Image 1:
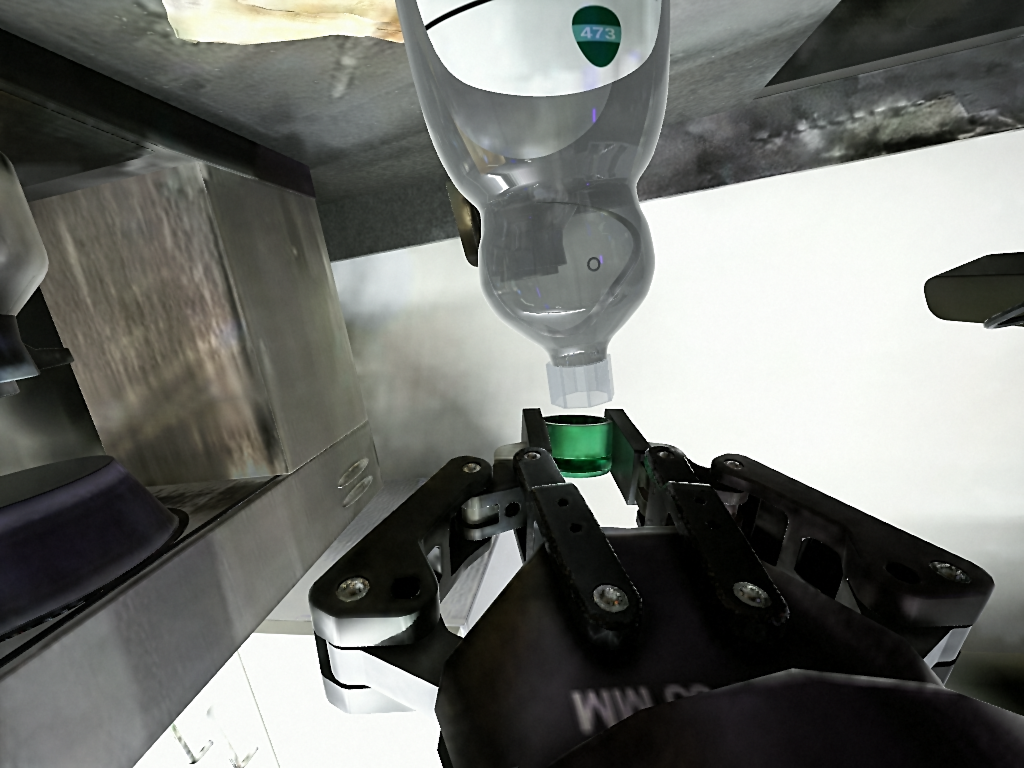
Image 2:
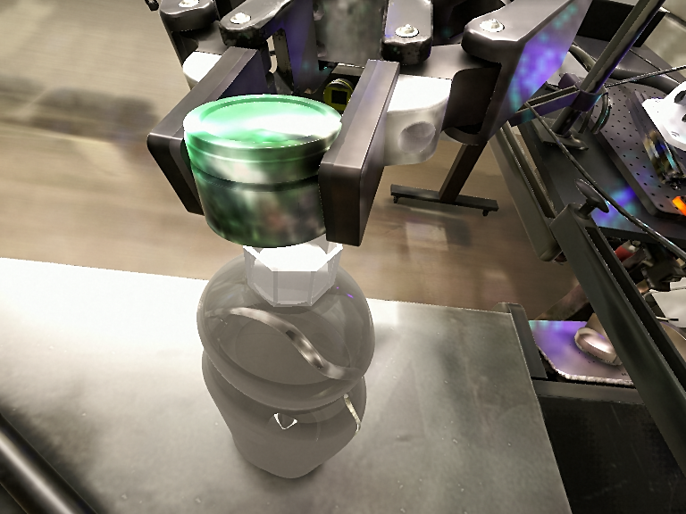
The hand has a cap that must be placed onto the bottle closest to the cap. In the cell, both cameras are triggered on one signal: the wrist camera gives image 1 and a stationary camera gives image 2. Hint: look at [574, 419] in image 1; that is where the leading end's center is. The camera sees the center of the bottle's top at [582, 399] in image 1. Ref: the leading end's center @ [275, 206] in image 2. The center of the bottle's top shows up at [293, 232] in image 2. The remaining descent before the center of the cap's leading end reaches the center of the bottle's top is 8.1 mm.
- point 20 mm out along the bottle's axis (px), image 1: [588, 446]
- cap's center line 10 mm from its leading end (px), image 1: [574, 443]
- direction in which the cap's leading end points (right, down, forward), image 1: [-0.01, -1.00, -0.05]
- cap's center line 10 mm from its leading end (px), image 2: [271, 165]
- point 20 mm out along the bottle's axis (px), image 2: [297, 166]
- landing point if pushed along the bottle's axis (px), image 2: [275, 230]
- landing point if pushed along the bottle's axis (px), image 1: [571, 400]
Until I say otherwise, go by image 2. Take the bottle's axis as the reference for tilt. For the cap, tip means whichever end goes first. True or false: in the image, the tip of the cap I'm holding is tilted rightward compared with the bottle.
True
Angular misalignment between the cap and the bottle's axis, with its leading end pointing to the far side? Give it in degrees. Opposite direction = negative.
-12
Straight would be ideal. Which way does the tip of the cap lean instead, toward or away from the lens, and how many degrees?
Toward the lens, 12°
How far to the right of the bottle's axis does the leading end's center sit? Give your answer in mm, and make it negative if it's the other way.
-4
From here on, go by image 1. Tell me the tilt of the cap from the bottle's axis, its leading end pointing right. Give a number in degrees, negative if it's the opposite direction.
7
